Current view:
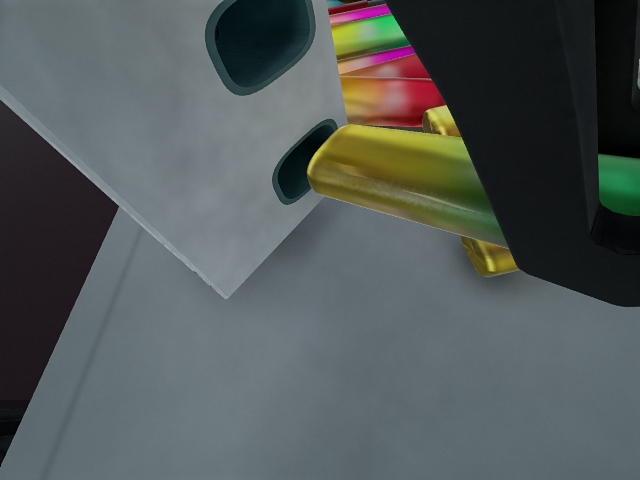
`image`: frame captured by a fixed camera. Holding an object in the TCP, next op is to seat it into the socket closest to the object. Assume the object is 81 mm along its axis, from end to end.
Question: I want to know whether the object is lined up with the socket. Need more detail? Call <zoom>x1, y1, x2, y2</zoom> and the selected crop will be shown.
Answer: <zoom>230, 0, 510, 280</zoom>
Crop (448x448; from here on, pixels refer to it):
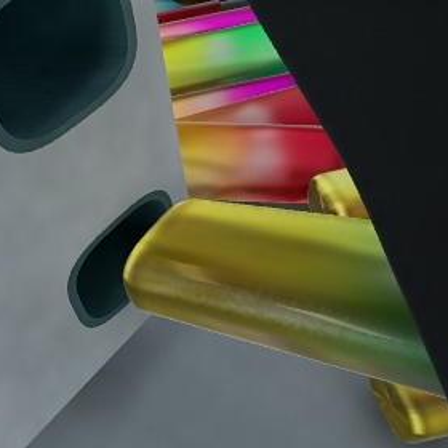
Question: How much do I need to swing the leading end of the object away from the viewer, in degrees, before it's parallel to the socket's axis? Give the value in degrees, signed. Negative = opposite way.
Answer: 3
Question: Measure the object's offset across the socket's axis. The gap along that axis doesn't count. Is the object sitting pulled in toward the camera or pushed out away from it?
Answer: Pulled in toward the camera, 3.3 mm.
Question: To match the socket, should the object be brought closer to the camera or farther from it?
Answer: Farther
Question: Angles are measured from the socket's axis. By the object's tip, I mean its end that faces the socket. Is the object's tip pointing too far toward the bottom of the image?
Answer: Yes
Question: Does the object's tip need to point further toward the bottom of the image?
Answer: No
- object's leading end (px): (156, 251)
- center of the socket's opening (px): (127, 259)
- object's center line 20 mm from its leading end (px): (275, 275)
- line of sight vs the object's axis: 56°
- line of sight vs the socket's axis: 50°
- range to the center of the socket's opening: 8.4 cm
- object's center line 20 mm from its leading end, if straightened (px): (269, 286)
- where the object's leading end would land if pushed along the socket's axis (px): (119, 240)
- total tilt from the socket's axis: 5°
